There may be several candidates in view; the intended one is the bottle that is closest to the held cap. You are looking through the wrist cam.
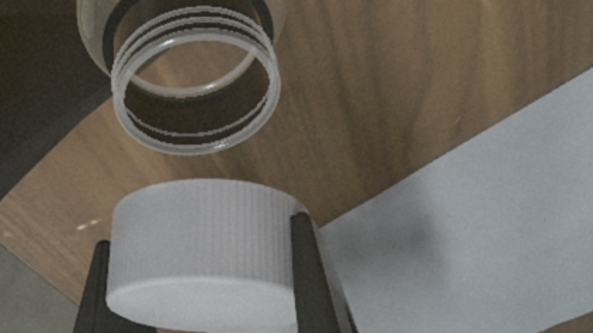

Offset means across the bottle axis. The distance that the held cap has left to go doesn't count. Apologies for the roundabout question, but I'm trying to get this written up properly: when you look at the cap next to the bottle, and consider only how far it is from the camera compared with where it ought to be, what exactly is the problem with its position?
It's too far from the camera
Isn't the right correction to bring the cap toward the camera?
Yes
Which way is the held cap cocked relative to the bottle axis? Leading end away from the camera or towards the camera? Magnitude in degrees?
Towards, 13°
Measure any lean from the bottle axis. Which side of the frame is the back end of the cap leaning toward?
Left
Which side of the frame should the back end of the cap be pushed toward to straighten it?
Right
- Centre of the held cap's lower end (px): (205, 216)
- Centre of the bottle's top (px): (197, 101)
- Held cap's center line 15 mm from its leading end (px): (203, 293)
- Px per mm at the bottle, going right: 5.1
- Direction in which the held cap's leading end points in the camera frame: [0.04, -0.89, 0.45]
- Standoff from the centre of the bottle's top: 0.018 m
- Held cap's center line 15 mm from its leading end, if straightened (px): (215, 285)
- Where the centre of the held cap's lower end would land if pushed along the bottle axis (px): (194, 146)
